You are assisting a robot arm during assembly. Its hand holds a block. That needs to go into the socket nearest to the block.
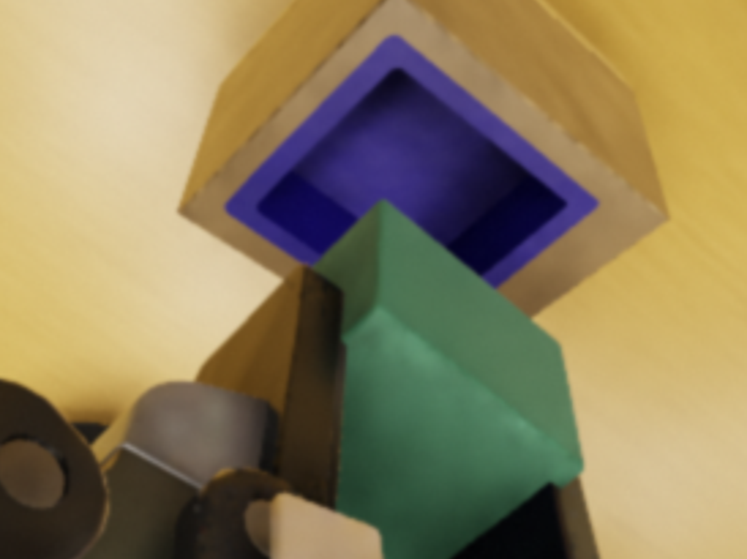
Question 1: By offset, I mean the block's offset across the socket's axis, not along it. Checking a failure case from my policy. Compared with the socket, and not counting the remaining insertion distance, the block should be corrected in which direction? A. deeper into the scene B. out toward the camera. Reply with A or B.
B
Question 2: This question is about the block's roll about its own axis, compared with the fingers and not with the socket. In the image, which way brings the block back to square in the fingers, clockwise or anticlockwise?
anticlockwise
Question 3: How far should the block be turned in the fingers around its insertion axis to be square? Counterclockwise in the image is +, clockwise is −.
2°
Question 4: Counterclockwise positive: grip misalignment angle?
-2°
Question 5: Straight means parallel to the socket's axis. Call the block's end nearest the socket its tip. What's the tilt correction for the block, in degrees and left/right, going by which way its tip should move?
3° right
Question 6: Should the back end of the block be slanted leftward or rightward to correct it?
It should be slanted leftward.
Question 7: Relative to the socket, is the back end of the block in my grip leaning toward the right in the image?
Yes
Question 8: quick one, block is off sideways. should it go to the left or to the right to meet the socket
to the right
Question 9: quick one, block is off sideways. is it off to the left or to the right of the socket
to the left
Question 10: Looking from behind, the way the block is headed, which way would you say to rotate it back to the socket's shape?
Counterclockwise.
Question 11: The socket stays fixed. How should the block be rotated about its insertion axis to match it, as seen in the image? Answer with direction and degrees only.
counterclockwise 2 degrees
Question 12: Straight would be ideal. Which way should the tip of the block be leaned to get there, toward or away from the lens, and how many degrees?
Toward the lens, 11°
